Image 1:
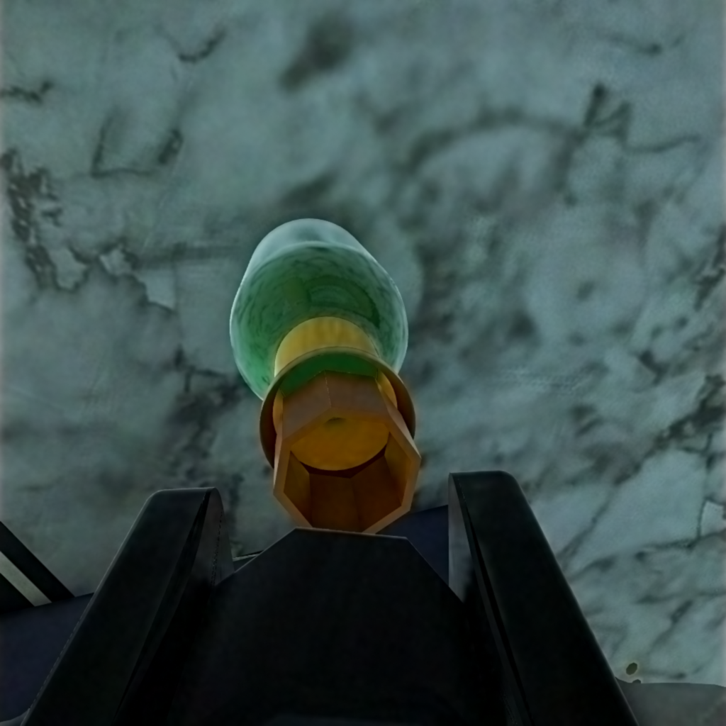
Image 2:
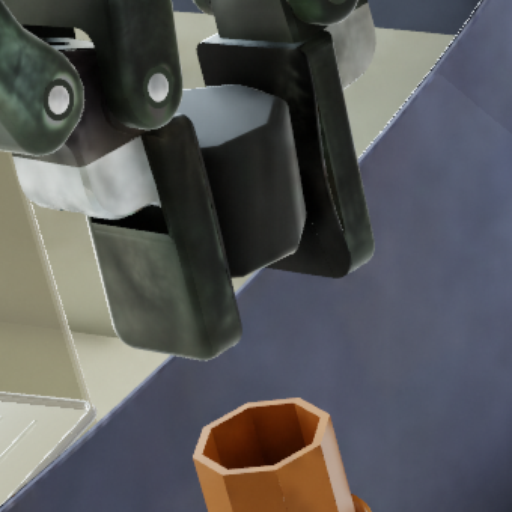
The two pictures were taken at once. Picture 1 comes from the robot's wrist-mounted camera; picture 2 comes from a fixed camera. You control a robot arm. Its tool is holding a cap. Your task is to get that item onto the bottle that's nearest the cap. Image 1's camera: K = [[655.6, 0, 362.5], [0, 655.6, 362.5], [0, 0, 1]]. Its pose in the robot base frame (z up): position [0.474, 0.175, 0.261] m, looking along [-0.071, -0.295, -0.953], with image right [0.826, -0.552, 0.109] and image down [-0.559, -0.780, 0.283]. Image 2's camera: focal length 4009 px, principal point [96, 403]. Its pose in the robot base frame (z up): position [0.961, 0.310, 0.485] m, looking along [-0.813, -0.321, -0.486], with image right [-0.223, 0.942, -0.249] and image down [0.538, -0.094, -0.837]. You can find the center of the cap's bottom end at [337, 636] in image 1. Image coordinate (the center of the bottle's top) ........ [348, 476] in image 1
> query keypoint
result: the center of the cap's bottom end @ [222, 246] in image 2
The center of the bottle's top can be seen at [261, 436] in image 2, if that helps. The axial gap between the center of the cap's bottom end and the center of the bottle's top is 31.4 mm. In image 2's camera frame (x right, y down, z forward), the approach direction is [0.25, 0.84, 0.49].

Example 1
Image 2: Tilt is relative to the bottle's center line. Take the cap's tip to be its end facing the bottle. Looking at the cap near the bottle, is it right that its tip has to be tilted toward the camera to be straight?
No

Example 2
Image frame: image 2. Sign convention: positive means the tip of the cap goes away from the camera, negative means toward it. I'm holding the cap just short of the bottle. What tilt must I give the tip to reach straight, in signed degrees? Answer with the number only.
2.5

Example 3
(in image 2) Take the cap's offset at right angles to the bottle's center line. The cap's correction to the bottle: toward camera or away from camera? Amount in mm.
Toward camera, 3.8 mm.

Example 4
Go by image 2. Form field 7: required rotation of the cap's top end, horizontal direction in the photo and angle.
Left, 4.4°

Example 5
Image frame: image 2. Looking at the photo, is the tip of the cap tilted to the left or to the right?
To the left.
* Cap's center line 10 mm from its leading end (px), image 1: [335, 715]
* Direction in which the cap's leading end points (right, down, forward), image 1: [-0.02, -0.27, 0.96]
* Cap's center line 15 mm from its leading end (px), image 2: [205, 157]
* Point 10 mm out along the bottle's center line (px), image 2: [245, 381]
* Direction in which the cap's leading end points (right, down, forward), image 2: [0.18, 0.88, 0.45]
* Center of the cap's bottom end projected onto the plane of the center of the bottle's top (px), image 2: [269, 420]
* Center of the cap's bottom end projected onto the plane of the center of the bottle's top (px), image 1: [321, 489]

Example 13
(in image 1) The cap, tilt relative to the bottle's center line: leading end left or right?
Right
